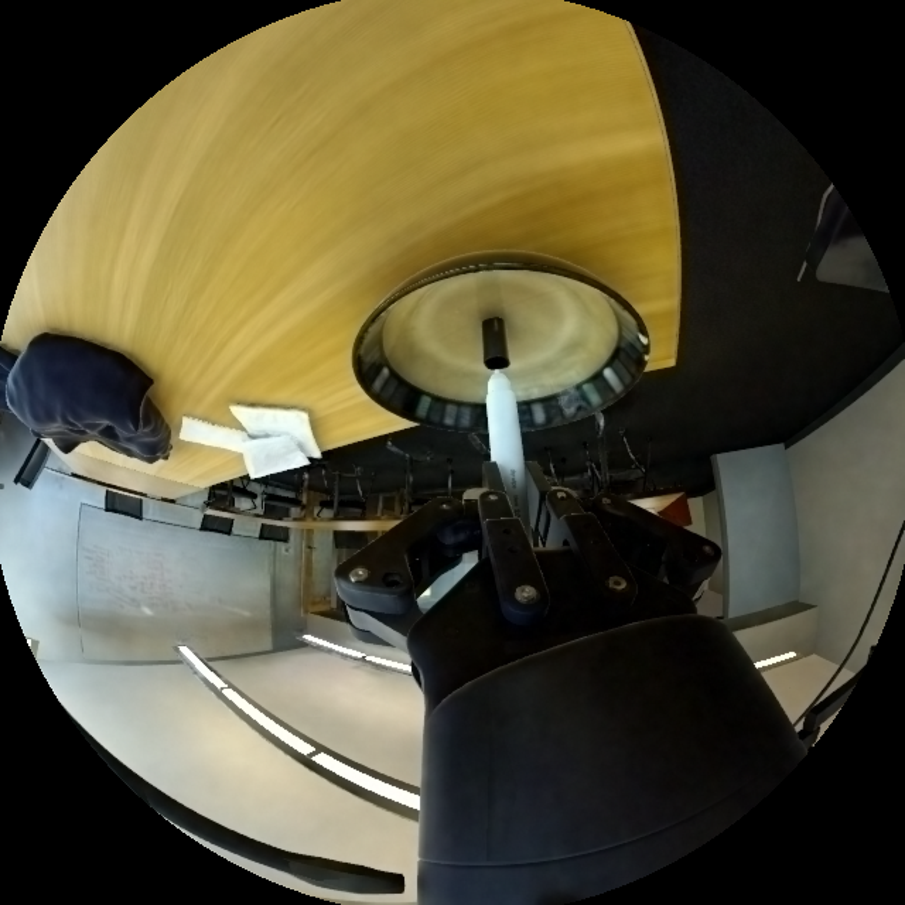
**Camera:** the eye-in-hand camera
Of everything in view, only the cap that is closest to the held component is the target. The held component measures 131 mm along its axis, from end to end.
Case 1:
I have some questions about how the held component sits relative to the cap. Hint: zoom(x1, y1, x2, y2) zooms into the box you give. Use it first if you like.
zoom(420, 290, 570, 440)
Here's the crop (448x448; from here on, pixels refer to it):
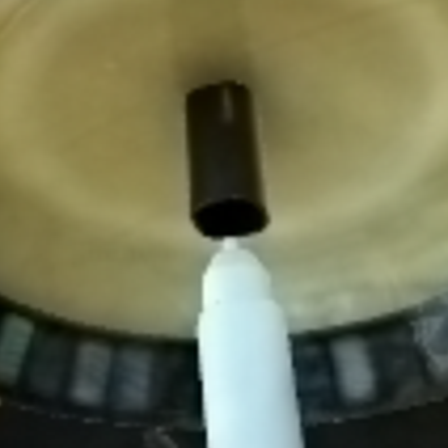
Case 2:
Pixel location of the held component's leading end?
x=229, y=239
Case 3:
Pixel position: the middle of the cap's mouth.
x=229, y=218
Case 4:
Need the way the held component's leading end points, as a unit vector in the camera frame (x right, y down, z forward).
[-0.01, -0.87, 0.49]
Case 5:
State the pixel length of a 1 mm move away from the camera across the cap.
2.3
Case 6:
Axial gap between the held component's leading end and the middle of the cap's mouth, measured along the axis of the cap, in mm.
8.4 mm
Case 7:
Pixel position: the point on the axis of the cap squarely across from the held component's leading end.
x=232, y=249
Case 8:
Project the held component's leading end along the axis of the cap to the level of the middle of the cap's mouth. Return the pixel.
x=227, y=208
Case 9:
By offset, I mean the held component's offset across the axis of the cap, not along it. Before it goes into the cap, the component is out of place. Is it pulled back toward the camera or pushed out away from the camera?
Pulled back
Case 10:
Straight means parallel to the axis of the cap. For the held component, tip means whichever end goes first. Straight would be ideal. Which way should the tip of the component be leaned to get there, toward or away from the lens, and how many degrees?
Toward the lens, 12°
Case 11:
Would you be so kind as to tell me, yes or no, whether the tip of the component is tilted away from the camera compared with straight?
Yes
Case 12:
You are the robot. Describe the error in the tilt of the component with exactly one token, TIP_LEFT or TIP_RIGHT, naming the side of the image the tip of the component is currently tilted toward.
TIP_LEFT
